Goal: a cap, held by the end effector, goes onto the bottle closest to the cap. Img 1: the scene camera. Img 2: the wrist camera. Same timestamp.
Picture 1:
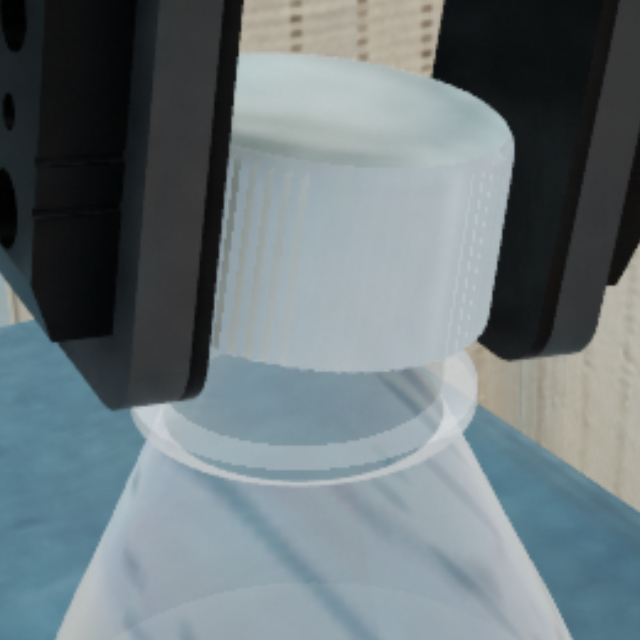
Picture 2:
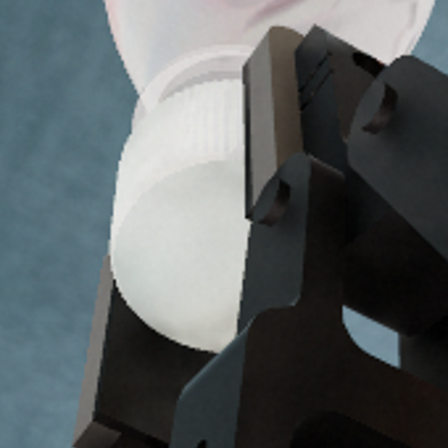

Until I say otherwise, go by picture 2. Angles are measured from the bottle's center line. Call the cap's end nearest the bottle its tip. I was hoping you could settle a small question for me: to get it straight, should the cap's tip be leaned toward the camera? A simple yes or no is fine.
Yes

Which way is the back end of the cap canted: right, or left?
It's canted right.
